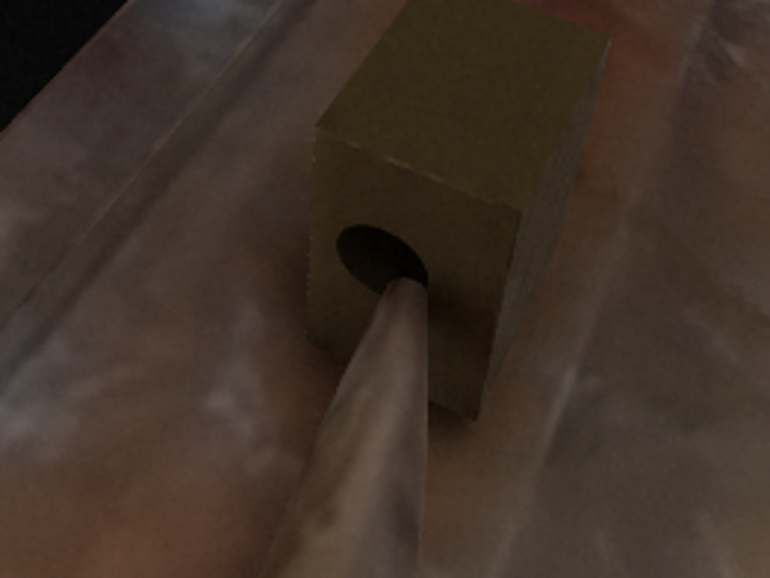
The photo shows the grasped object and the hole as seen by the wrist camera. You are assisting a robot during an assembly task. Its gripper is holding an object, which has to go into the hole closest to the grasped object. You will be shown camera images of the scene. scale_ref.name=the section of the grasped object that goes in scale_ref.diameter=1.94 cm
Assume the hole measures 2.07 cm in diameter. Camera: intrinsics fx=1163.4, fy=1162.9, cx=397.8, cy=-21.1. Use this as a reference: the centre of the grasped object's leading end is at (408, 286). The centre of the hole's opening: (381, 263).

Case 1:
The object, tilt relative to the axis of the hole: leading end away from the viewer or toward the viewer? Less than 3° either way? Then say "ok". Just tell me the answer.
Away
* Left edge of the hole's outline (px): (338, 235)
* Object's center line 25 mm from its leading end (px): (385, 384)
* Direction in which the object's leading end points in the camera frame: [0.18, -0.50, 0.85]
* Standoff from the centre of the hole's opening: 0.4 mm
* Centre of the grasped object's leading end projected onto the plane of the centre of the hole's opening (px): (409, 285)
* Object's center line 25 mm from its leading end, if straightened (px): (351, 385)
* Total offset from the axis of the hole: 7.2 mm
